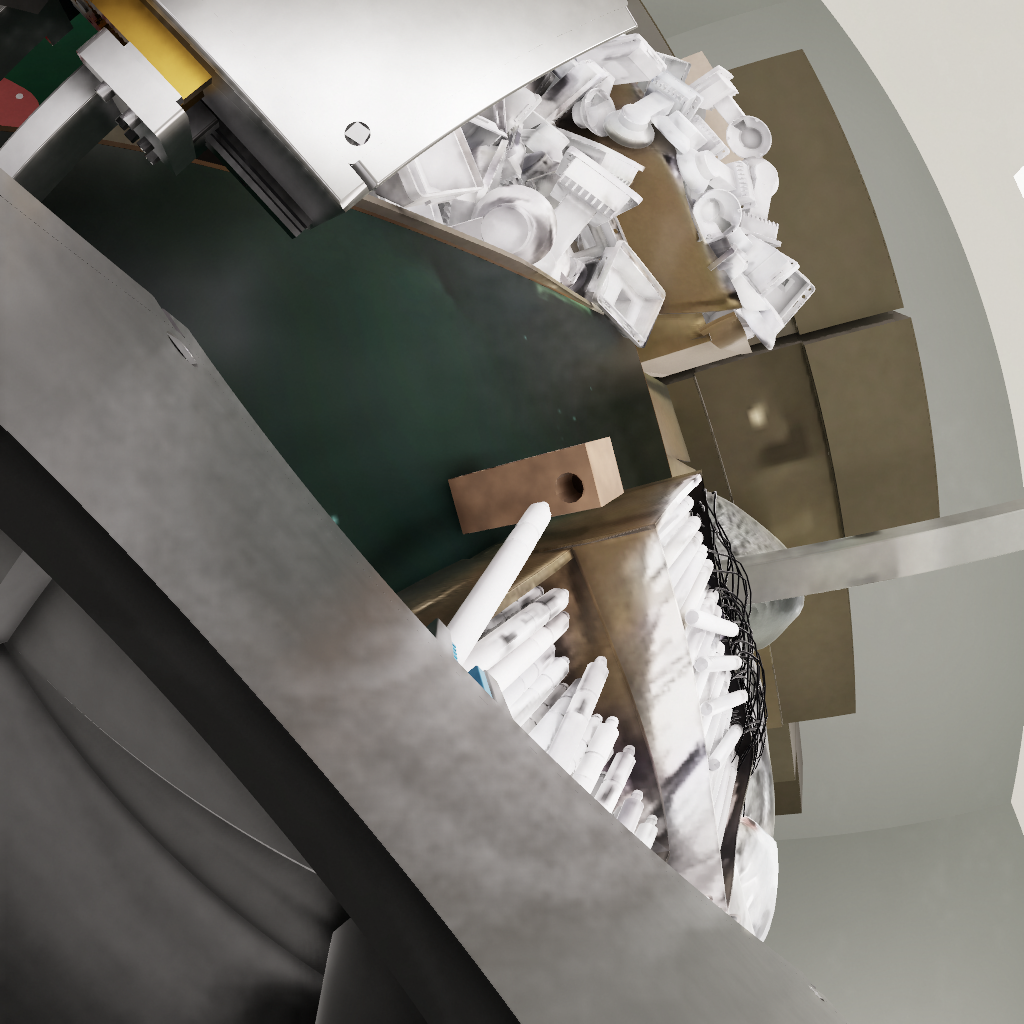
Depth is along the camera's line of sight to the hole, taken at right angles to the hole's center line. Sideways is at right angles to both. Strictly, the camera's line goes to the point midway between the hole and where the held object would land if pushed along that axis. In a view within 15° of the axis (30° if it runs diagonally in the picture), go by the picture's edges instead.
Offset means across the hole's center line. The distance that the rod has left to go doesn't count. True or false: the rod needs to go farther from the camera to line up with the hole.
False
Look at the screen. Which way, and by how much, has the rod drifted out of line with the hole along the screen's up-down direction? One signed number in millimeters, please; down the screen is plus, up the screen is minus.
+3.1 mm
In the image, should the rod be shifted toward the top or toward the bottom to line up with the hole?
Toward the top
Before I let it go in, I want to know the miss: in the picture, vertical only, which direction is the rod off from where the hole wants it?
Down
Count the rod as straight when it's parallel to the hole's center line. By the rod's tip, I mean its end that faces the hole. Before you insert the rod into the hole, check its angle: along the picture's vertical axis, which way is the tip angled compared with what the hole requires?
Up
